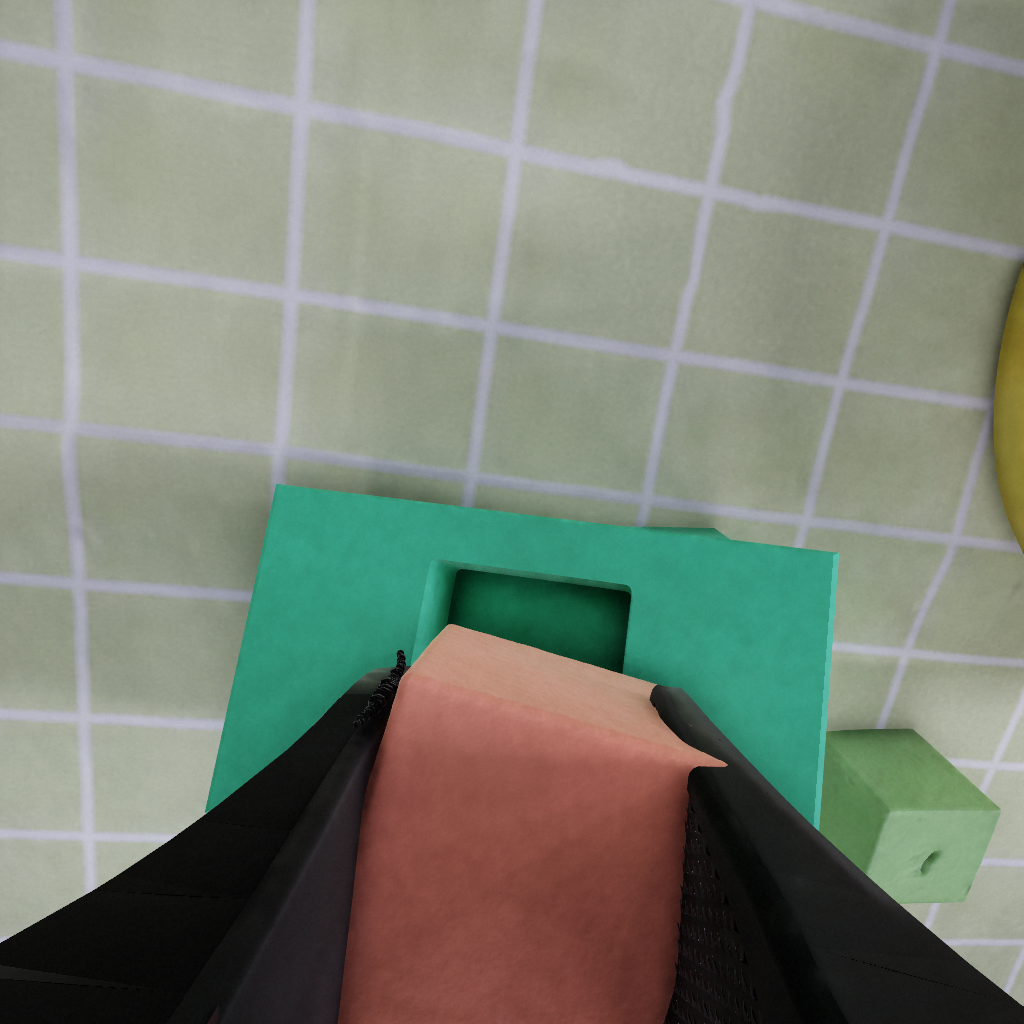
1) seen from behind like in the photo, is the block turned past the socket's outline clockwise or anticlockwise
clockwise
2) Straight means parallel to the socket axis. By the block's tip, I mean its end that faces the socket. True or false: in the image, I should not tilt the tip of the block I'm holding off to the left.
True
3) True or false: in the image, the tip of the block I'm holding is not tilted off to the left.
False
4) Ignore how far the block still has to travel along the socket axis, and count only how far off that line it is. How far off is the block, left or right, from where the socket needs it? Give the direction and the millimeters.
3.4 mm right
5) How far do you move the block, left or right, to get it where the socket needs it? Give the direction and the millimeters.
3.4 mm left
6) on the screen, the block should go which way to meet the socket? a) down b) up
b
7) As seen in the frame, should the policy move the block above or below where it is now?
Above
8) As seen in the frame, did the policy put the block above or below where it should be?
Below
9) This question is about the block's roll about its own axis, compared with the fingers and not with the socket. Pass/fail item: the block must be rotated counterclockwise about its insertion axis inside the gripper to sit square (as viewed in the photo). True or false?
True
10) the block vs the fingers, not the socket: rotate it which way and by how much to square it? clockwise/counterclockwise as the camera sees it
counterclockwise, 12°
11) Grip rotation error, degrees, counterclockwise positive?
-12°
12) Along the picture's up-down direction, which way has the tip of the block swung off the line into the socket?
Upward
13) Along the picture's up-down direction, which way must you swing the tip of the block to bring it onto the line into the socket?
Downward
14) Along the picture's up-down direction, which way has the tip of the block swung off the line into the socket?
Upward
